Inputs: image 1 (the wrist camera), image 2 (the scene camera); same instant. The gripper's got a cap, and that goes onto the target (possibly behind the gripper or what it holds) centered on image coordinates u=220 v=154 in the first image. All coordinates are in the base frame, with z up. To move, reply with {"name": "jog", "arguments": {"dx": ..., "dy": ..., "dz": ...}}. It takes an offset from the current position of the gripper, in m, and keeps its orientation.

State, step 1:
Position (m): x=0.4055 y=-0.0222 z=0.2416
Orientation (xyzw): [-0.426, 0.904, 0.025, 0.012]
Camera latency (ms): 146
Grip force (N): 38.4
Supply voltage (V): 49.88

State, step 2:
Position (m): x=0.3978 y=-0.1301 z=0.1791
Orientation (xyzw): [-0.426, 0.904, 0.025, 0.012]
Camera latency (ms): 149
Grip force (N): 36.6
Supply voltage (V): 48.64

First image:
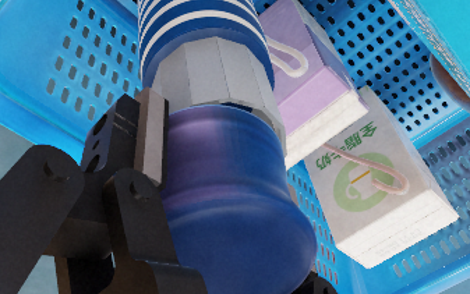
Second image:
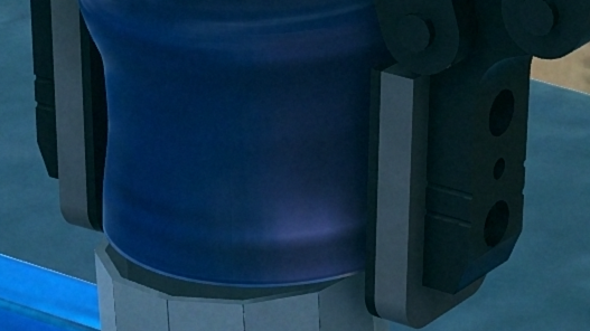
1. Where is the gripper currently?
x=0.3978 y=-0.1301 z=0.1791
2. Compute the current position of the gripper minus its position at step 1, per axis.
x=-0.0077 y=-0.1079 z=-0.0625
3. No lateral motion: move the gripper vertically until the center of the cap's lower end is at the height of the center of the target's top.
{"name": "jog", "arguments": {"dx": 0.0000, "dy": 0.0000, "dz": -0.0021}}
